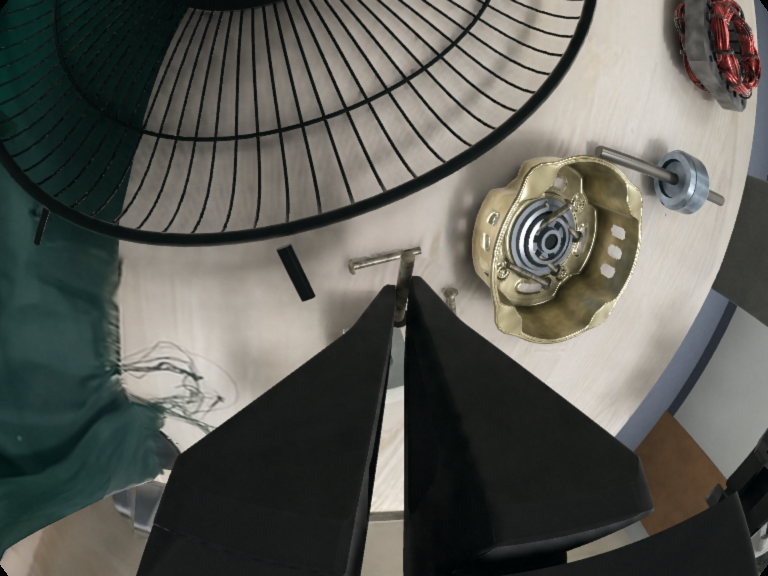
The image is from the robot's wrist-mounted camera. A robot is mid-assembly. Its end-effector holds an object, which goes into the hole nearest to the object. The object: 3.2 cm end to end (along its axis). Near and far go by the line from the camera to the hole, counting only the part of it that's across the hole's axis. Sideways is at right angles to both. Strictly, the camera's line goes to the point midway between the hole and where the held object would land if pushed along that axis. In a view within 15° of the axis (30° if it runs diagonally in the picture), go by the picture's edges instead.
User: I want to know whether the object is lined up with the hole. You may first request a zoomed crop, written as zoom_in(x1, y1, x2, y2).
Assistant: zoom_in(290, 260, 450, 420)
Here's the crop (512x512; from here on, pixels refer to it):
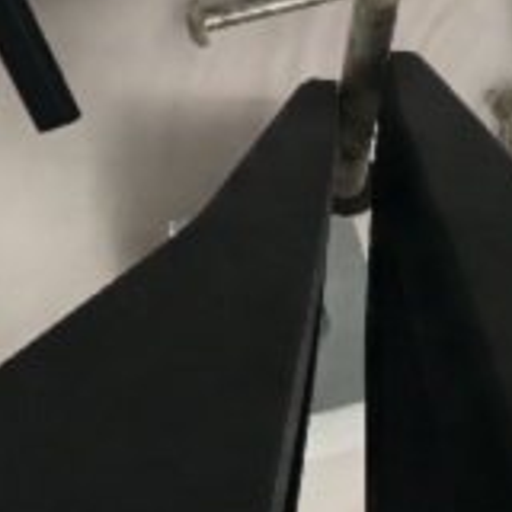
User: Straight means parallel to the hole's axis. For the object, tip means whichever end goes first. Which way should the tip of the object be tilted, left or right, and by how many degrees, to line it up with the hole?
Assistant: Left, 8 degrees
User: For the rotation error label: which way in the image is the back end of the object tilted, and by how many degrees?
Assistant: Left, 8°
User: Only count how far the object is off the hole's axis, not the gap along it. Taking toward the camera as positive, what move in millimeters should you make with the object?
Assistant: 2.8 mm
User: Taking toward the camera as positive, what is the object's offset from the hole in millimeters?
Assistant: -2.8 mm
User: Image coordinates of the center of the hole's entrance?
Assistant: x=289, y=323
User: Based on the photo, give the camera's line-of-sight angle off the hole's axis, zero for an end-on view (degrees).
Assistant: 21°
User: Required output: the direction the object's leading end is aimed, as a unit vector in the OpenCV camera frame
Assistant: [-0.05, 0.57, 0.82]
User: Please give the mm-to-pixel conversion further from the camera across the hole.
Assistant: 7.2
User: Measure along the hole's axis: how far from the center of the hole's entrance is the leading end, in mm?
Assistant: 31.9 mm
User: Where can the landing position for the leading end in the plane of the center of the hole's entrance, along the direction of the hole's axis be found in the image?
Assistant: x=289, y=301
